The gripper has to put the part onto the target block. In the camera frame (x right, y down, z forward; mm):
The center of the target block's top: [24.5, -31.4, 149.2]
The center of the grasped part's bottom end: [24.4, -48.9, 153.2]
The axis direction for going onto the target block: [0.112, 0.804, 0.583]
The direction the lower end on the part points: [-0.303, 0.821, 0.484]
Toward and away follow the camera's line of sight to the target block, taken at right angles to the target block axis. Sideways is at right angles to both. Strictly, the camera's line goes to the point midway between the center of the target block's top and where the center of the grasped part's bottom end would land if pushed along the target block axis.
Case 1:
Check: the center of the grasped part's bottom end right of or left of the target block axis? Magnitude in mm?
0.4 mm left

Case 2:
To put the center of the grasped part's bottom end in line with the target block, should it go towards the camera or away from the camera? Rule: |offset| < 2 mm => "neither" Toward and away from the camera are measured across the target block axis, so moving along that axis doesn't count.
Towards

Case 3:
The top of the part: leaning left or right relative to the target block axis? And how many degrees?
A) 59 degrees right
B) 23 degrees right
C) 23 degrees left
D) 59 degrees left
B

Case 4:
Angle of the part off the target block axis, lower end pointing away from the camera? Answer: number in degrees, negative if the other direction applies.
-9
